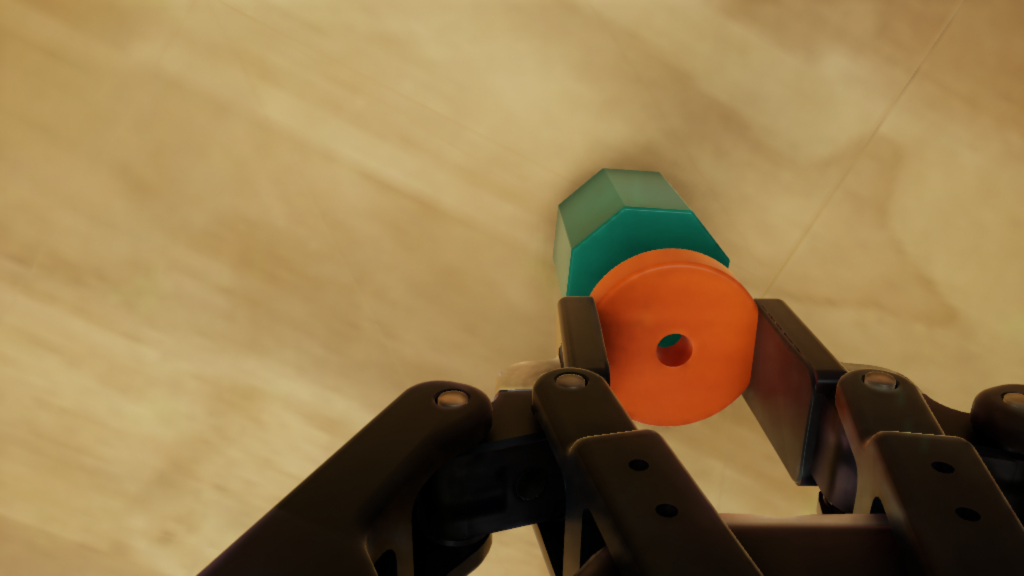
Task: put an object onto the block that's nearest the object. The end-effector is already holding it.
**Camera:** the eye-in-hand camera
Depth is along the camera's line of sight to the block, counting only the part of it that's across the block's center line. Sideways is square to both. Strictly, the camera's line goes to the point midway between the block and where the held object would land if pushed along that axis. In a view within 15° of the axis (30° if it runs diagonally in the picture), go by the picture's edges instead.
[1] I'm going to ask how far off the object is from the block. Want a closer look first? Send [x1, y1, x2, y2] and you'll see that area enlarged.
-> [500, 160, 790, 450]
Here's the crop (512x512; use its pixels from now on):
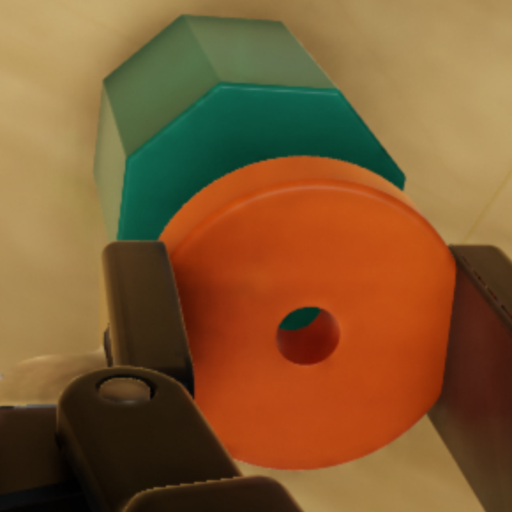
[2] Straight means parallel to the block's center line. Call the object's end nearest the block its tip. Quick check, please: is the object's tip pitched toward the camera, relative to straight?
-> No
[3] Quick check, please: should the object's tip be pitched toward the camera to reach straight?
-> Yes
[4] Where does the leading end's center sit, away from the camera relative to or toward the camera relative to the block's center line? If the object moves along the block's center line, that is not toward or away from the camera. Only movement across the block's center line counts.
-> away
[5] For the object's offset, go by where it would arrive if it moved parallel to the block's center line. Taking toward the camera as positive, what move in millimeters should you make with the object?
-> 3.0 mm
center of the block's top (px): (258, 222)
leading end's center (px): (291, 298)
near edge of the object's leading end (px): (227, 170)
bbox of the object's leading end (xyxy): [140, 154, 443, 432]
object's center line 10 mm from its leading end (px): (307, 333)
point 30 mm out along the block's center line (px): (307, 321)
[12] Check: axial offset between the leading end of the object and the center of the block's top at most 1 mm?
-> no
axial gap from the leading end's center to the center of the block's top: 17.7 mm
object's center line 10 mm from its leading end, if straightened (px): (309, 335)
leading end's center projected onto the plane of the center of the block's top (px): (263, 242)
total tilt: 2 deg
